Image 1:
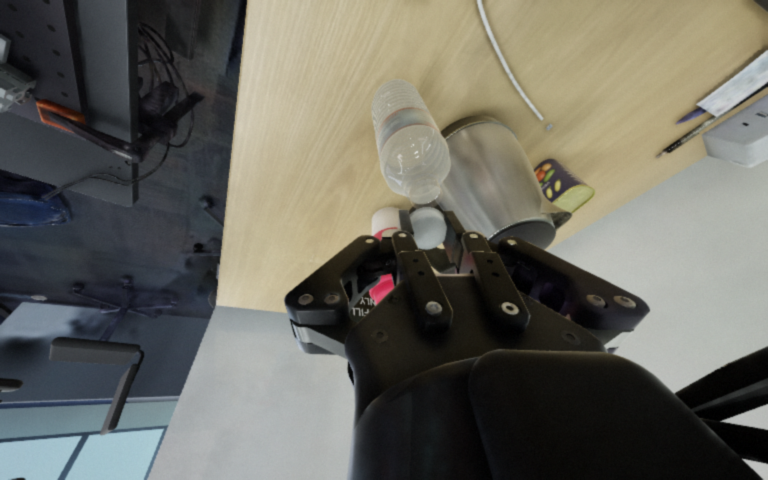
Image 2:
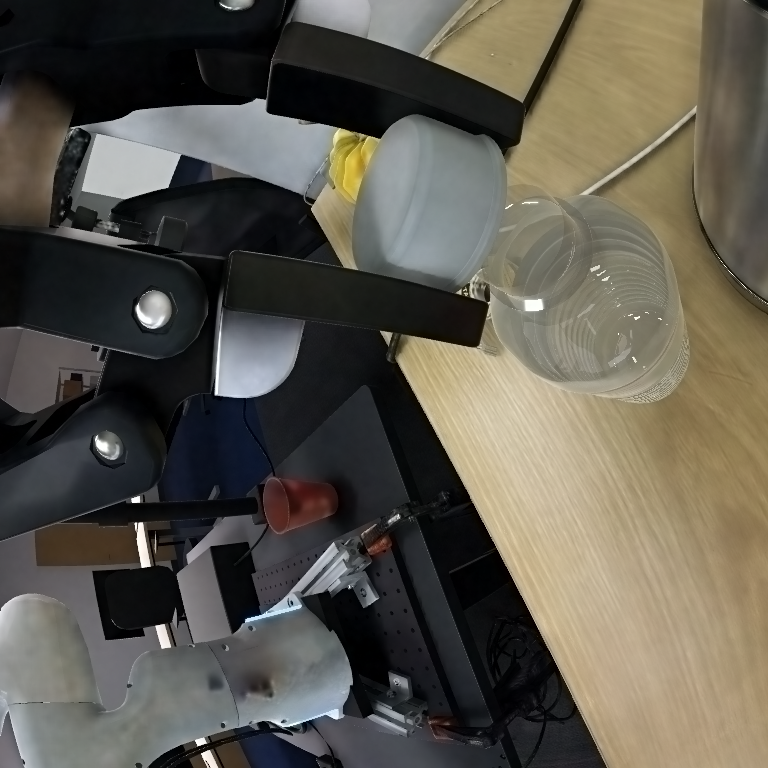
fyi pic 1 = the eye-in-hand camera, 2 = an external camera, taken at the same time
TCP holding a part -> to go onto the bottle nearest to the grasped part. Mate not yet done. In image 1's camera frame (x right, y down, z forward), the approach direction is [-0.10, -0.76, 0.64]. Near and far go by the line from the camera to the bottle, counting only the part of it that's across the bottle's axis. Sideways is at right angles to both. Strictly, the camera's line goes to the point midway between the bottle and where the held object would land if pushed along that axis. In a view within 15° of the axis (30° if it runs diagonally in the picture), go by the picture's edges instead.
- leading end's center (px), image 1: (425, 225)
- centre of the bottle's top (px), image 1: (424, 192)
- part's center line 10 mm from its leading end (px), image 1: (427, 232)
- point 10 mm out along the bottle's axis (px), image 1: (427, 200)
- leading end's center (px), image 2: (449, 213)
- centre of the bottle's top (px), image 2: (526, 245)
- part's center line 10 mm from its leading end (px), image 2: (394, 196)
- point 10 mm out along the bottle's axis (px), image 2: (505, 229)
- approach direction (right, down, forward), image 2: [0.73, 0.07, 0.68]
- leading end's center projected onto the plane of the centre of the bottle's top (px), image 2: (535, 271)
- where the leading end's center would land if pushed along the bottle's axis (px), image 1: (416, 197)
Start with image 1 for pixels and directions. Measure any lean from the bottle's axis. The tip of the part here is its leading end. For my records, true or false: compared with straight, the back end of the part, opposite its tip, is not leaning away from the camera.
True
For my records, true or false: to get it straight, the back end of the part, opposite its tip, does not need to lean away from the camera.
False
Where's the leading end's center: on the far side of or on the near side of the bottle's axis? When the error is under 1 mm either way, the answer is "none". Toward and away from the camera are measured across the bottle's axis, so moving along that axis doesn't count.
far side
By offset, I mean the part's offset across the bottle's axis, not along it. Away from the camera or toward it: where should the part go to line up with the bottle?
Toward it
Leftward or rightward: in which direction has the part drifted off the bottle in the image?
Leftward
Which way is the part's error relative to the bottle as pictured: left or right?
Left
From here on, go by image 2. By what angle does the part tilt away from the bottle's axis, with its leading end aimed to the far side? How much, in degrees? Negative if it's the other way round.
-13.9
